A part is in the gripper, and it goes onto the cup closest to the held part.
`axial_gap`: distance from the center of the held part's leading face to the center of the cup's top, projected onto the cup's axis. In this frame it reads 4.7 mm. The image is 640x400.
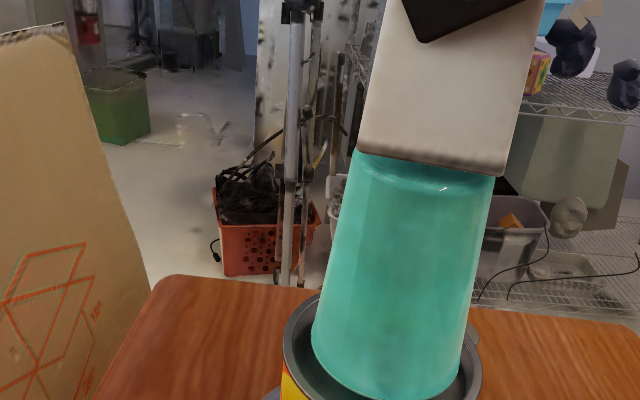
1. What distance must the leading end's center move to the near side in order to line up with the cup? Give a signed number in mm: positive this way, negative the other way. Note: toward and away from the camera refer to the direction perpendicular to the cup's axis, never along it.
0.4
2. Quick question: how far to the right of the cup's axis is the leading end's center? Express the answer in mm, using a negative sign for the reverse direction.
0.2
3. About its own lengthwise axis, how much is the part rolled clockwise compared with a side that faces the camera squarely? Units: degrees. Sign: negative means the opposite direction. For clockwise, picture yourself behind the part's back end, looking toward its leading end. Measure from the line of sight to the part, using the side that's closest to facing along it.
-4
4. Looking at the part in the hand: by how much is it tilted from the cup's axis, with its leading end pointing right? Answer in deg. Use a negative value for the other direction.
-1
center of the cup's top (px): [424, 156]
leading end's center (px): [428, 140]
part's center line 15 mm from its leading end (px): [440, 84]
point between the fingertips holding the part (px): [419, 9]
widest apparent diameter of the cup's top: 143 px
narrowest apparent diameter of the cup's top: 50 px
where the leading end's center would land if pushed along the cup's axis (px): [424, 156]
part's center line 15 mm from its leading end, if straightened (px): [440, 84]
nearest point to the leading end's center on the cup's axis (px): [427, 140]
